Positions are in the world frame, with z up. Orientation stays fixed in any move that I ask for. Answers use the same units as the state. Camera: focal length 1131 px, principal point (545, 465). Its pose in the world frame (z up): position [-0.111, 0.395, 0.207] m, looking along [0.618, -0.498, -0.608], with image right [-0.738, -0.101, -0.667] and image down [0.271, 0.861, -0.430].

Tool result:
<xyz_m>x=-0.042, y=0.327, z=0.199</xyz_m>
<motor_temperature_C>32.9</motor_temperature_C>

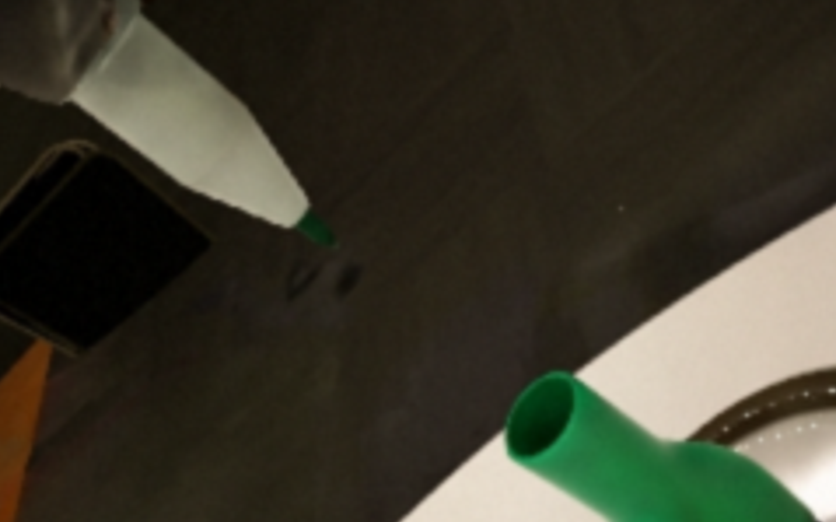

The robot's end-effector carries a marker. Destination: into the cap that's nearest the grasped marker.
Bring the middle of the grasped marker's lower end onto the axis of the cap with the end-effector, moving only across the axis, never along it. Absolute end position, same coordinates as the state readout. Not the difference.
x=-0.042, y=0.330, z=0.199
